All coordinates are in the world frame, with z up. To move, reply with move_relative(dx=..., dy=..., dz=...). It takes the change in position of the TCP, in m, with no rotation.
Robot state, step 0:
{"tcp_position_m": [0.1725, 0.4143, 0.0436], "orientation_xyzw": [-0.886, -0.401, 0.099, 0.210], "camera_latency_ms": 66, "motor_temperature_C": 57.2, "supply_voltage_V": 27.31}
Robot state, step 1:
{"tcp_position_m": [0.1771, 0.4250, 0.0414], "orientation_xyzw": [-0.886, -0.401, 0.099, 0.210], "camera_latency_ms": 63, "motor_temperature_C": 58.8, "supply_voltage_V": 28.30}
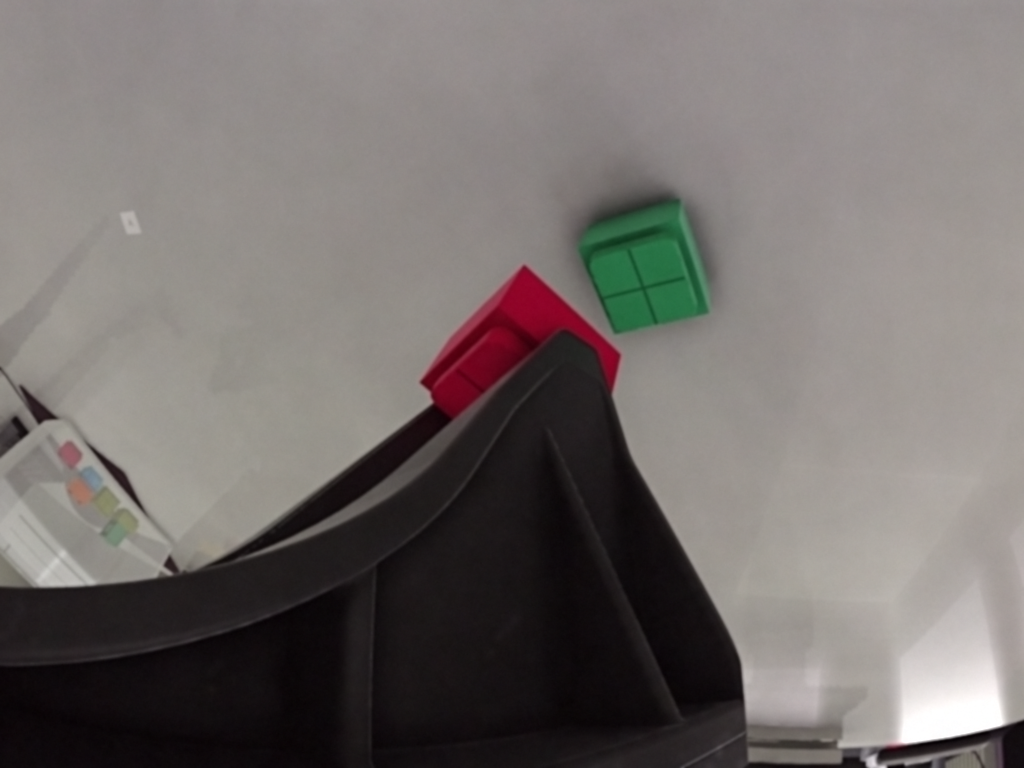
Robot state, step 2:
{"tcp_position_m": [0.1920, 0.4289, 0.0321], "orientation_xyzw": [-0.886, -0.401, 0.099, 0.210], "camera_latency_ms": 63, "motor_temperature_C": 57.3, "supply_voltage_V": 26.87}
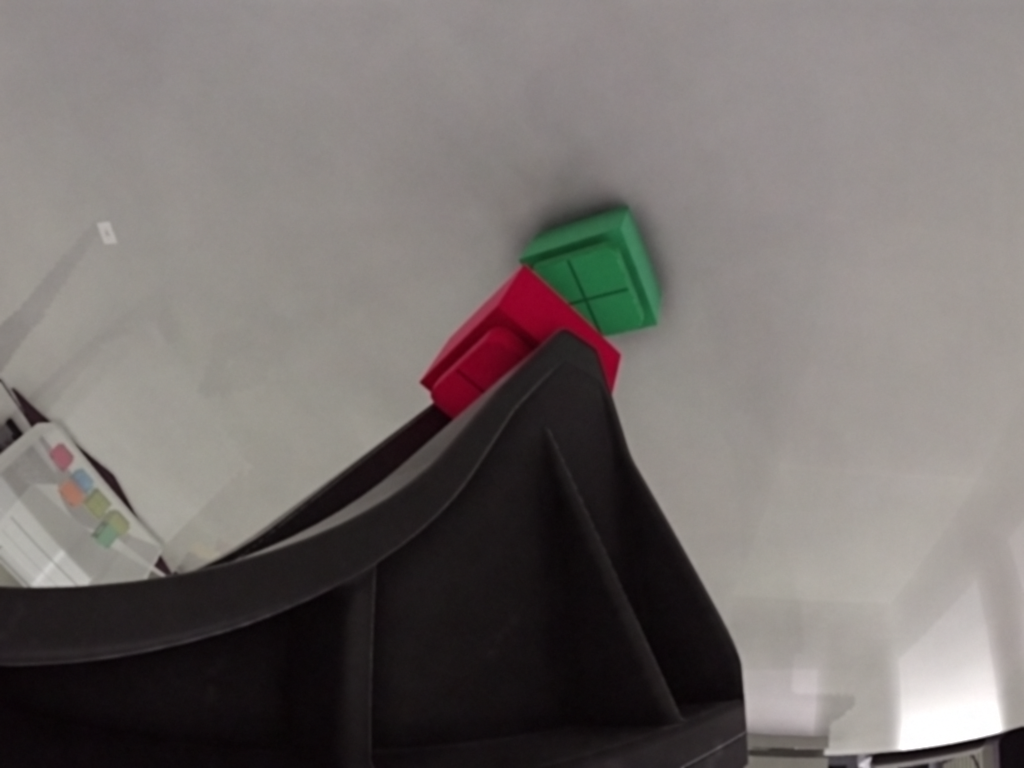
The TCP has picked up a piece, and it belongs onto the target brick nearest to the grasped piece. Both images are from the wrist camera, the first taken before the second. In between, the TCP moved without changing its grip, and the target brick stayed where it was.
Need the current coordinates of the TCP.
[0.1920, 0.4289, 0.0321]
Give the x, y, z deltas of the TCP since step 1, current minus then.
[0.0149, 0.0039, -0.0093]
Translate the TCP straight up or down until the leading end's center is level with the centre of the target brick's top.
move_relative(dx=0.0000, dy=0.0000, dz=-0.0243)
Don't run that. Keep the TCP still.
move_relative(dx=0.0000, dy=0.0000, dz=0.0000)
